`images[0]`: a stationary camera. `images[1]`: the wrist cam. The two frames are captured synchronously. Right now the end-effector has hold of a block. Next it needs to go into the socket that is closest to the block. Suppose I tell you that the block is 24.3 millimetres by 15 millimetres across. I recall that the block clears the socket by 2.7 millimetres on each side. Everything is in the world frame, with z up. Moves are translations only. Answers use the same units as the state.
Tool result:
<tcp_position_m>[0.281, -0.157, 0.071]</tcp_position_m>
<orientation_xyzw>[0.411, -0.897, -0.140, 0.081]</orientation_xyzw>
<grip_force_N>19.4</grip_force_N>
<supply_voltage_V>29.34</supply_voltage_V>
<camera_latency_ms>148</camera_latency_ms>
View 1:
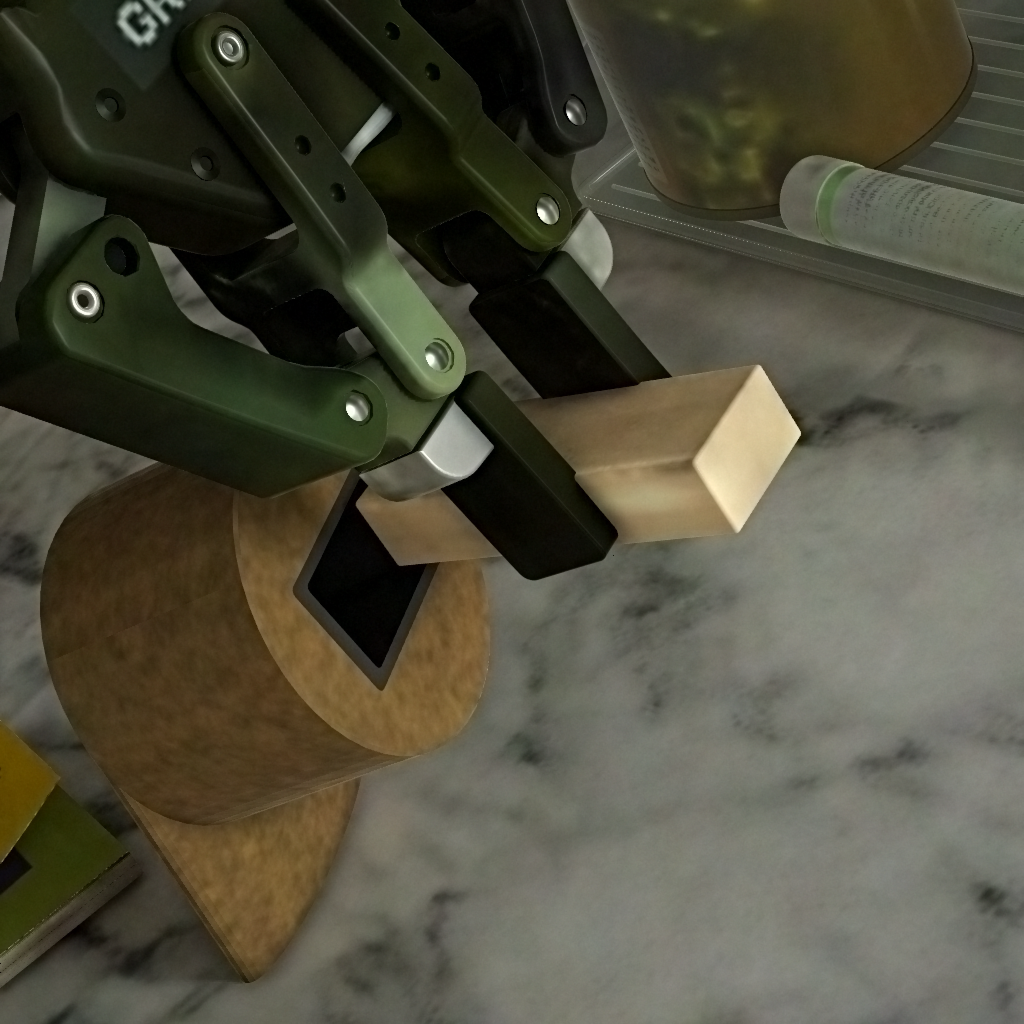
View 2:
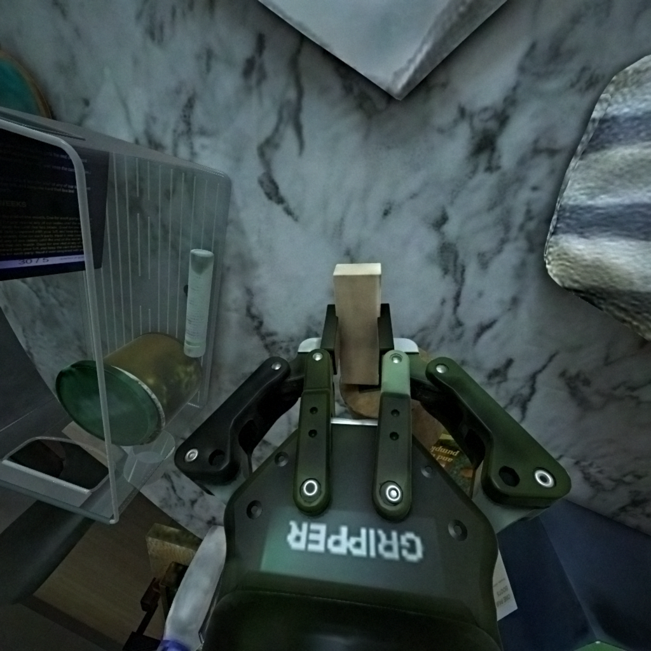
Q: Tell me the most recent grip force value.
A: 19.4 N
